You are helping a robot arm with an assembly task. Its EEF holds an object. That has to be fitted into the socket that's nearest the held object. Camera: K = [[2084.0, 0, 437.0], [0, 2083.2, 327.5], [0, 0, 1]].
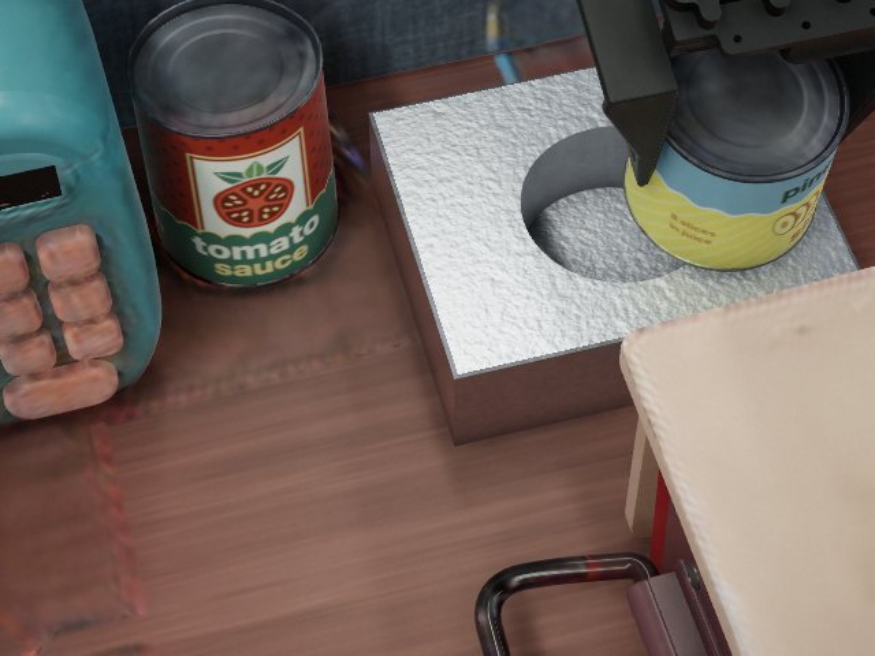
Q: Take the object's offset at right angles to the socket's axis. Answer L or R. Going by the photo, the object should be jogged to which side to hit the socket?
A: L
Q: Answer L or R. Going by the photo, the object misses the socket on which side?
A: R
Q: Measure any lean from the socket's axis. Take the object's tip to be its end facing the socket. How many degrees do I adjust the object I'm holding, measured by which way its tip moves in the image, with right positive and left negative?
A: 3°
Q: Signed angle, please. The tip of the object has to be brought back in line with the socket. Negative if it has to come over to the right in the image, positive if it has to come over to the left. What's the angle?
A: -3°
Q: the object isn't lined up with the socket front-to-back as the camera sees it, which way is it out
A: back, away from the camera
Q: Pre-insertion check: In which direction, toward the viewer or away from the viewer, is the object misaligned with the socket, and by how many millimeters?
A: Away from the viewer, 7.7 mm
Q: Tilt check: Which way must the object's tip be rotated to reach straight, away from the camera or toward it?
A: The tip must be rotated 6° toward the camera.
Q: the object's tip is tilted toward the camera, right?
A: no
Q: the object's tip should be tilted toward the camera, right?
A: yes
